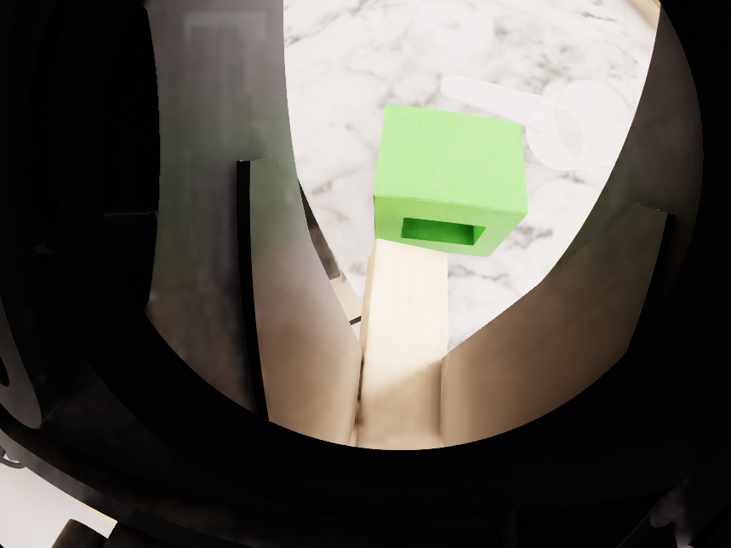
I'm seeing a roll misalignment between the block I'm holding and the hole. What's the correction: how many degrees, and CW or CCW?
12° CCW

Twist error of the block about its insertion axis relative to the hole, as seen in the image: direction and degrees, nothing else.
clockwise 12°

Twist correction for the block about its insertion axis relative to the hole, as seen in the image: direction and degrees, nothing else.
counterclockwise 12°

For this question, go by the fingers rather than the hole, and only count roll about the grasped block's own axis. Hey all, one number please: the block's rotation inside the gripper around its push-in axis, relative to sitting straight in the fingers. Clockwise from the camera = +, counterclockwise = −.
12°

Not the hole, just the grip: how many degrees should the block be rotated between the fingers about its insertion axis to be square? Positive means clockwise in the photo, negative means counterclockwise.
-12°

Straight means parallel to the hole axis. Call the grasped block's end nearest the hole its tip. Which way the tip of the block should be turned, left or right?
It should be turned to the right.

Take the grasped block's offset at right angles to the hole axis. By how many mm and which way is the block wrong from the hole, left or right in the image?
11.9 mm left

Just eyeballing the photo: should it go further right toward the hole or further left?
It should go further right.

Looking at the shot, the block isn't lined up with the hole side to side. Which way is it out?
Left

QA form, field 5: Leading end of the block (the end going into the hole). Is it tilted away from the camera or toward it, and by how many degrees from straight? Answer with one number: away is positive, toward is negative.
12°

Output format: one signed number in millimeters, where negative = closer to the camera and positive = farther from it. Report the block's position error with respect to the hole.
-4.3

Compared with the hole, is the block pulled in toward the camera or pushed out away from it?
Pulled in
